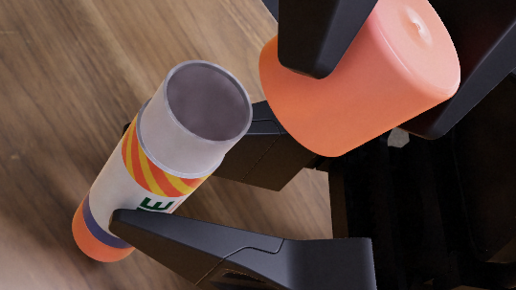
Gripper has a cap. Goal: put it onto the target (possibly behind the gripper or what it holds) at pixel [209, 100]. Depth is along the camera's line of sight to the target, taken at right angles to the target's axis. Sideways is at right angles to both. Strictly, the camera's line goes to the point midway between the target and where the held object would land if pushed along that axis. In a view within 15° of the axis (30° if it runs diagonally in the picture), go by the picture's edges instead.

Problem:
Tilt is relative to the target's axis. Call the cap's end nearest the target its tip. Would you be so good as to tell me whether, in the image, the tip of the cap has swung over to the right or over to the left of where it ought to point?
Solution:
It has swung 11° over to the left.

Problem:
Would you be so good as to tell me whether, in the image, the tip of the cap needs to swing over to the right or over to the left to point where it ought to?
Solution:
It needs to swing 11° over to the right.

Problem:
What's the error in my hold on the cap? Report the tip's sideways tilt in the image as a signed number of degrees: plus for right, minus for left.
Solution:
-11°

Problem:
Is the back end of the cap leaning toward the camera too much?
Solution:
No

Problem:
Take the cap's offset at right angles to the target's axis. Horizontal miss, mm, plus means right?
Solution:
16 mm

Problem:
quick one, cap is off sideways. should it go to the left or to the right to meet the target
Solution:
to the left

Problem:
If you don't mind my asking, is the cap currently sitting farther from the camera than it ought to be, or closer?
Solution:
closer

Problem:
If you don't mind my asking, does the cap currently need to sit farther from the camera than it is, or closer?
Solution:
farther
